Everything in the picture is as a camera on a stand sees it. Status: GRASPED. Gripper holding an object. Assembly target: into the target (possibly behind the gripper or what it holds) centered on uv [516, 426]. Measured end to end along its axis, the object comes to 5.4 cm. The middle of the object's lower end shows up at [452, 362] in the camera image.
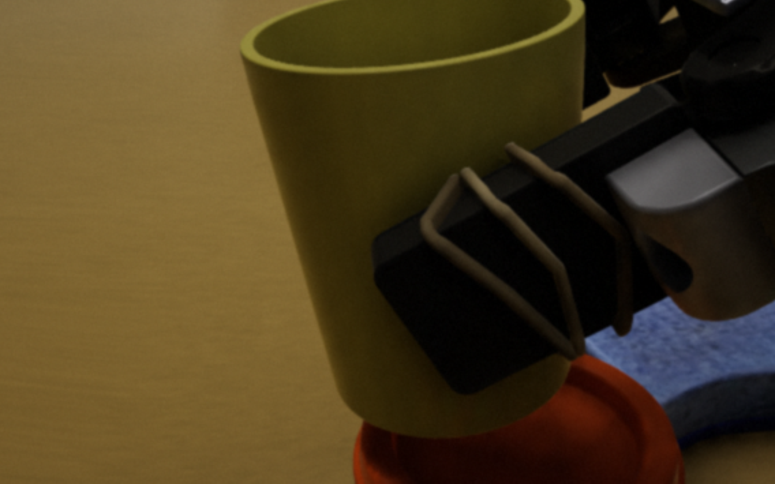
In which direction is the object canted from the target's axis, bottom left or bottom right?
Right

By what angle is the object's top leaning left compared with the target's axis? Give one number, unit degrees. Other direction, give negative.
+5.3
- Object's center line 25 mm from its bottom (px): [434, 215]
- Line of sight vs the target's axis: 51.2°
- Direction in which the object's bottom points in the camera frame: [0.11, 0.92, 0.37]
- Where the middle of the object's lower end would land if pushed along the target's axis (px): [453, 425]
